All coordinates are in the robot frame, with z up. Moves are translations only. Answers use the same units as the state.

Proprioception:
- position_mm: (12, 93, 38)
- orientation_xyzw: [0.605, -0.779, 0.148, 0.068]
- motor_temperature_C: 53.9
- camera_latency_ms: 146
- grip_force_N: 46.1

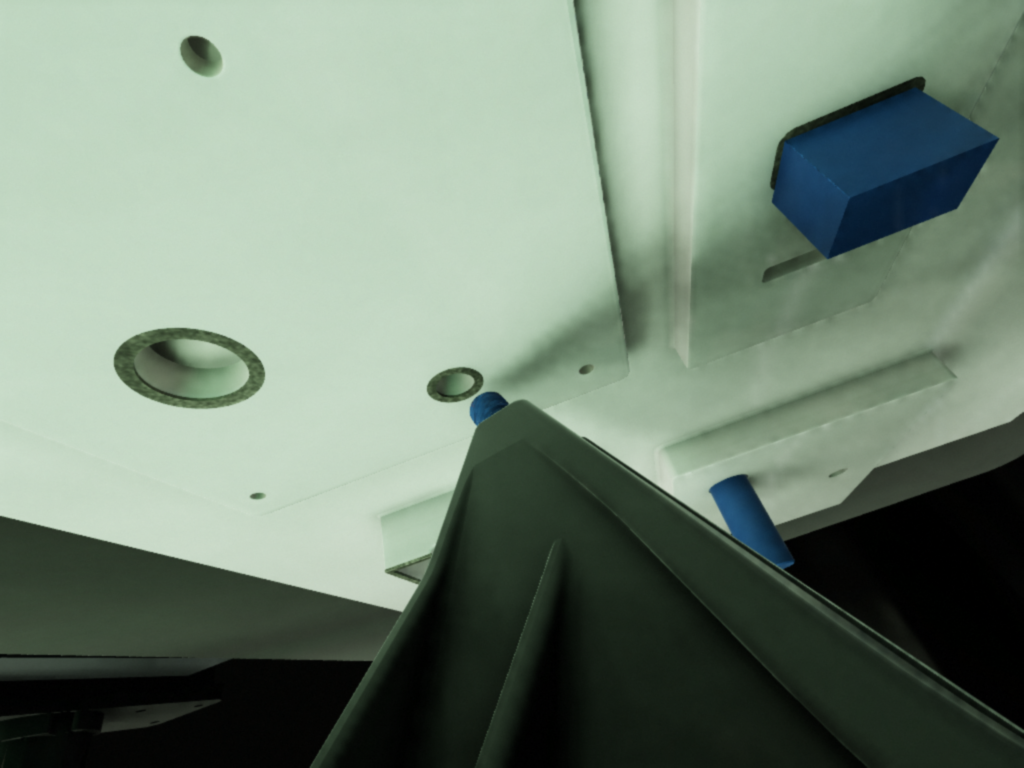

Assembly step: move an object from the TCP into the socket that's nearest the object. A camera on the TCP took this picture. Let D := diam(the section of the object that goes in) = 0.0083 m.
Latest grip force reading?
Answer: 46.1 N

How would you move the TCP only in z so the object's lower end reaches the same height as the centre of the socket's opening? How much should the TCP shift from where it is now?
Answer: (0, 0, -8)
